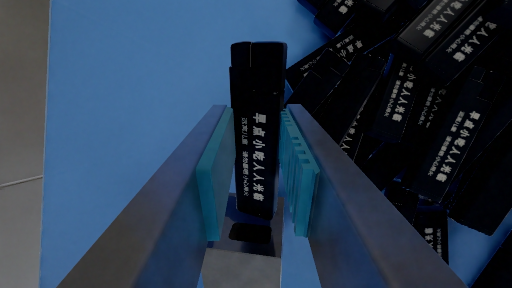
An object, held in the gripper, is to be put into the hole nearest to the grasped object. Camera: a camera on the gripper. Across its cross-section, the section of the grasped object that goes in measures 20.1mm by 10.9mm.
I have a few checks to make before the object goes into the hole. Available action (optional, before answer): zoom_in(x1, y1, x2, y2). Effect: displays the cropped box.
zoom_in(160, 60, 380, 280)
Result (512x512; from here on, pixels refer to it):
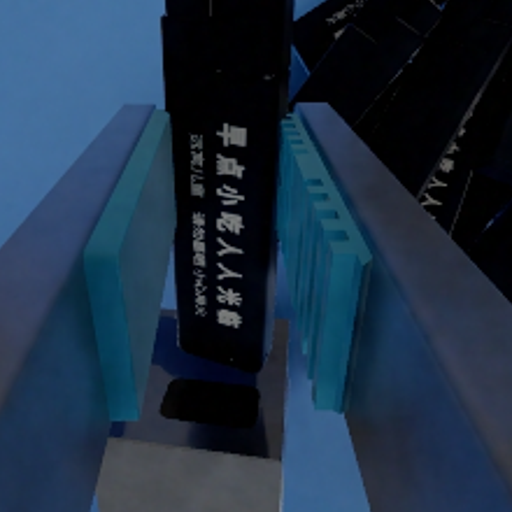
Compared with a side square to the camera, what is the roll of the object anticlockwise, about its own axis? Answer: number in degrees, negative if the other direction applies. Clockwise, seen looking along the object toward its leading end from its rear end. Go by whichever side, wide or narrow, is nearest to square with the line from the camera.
-22
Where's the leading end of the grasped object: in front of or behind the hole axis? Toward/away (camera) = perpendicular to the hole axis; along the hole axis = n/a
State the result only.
Behind
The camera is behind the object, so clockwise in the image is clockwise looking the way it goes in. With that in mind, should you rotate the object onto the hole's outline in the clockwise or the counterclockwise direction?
Rotate it in the counterclockwise direction.
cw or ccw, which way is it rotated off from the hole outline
cw
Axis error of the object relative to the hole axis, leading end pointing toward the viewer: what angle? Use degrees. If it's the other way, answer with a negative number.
-6
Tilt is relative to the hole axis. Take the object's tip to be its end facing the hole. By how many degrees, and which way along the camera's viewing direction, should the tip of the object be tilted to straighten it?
6° toward the camera
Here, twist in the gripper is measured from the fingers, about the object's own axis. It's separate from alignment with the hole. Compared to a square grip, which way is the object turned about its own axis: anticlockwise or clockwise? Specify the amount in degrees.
23° clockwise
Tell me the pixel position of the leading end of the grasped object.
[225, 347]
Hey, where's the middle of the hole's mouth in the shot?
[210, 401]
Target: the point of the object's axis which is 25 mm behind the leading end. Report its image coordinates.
[225, 254]
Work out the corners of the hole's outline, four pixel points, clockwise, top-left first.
[171, 376], [260, 387], [255, 430], [156, 417]
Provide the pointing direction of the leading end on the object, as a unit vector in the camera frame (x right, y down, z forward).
[0.00, 0.90, 0.44]
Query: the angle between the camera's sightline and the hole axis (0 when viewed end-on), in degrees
45
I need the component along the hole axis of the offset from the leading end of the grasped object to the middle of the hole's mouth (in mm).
9.3
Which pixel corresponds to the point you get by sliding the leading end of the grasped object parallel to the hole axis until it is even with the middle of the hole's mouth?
[225, 380]
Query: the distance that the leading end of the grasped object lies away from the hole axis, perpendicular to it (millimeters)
7.3
